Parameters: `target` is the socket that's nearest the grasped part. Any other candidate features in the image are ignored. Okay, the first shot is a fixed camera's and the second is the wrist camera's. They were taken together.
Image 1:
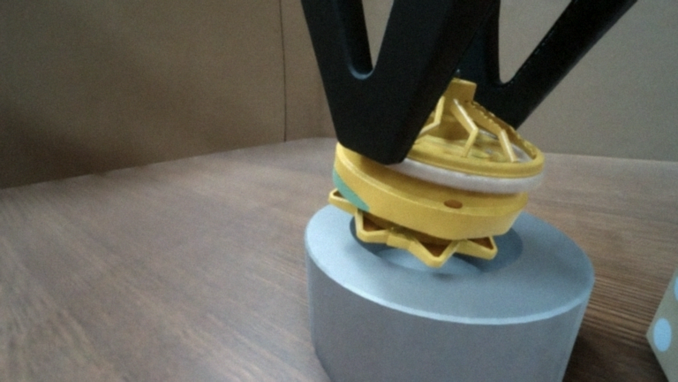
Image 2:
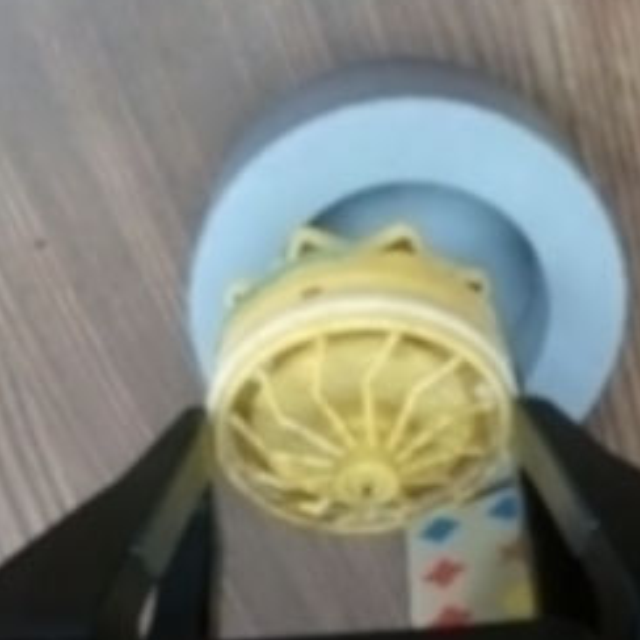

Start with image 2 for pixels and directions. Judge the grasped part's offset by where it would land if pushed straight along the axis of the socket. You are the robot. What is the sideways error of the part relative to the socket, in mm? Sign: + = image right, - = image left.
-9.2 mm
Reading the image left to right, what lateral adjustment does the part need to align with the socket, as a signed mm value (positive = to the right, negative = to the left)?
+9.2 mm
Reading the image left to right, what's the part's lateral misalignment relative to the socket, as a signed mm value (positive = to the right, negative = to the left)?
-9.2 mm
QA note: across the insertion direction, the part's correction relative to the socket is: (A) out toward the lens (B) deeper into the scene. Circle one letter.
B
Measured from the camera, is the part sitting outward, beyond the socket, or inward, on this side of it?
Inward
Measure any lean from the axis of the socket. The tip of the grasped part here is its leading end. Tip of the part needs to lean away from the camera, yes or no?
Yes
